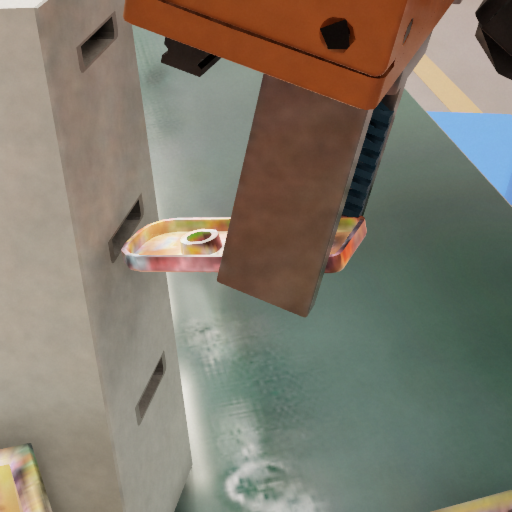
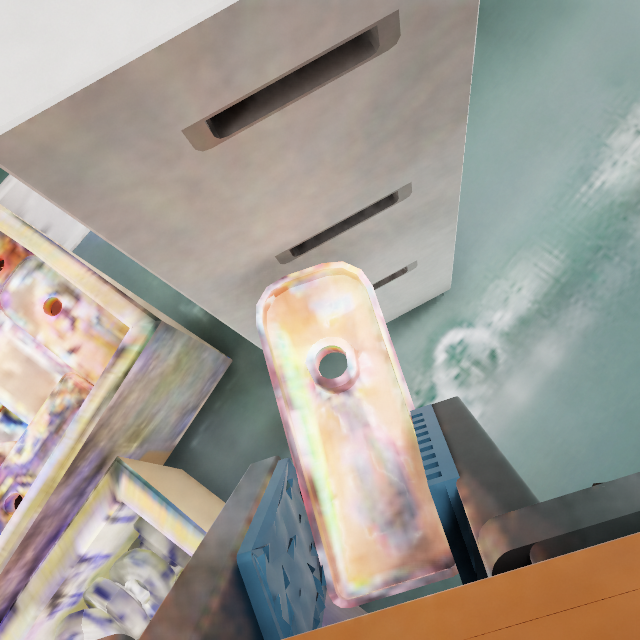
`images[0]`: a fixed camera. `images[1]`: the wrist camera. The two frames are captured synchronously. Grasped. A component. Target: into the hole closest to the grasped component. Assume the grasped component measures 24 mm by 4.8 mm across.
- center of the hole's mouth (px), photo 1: (127,228)
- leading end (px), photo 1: (133,245)
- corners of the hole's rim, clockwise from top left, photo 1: (138,199), (141,217), (114,258), (111,239)
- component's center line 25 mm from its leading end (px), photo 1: (218,244)
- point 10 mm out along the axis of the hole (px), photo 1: (161,228)
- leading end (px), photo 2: (305,274)
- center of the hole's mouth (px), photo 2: (344,225)
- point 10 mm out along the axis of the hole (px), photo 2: (367,266)
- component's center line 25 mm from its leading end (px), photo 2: (340,389)
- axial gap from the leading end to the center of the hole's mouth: 0.6 cm
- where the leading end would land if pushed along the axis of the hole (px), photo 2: (293,251)
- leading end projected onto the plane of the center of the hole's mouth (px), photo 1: (113,244)
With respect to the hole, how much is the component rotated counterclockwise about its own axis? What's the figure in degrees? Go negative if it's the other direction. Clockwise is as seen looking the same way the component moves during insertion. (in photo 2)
-2
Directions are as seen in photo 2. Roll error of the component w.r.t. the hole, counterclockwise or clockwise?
clockwise
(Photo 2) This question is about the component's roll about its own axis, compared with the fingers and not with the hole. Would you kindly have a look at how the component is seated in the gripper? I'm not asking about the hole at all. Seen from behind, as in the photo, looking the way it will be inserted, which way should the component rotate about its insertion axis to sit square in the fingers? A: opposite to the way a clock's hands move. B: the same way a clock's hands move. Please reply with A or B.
A
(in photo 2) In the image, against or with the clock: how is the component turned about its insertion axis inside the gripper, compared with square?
with the clock
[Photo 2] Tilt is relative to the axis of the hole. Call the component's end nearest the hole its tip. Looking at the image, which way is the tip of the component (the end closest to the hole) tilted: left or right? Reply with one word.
right
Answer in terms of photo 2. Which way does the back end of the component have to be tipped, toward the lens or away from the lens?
Away from the lens
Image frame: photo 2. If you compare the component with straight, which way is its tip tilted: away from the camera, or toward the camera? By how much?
Away from the camera, 6 degrees
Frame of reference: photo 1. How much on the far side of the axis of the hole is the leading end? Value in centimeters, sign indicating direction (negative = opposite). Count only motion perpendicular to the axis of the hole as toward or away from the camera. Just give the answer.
-1.1
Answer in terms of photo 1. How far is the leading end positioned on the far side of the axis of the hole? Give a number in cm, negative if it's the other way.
-1.1
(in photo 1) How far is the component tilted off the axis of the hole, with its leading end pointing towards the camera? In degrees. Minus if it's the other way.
-12
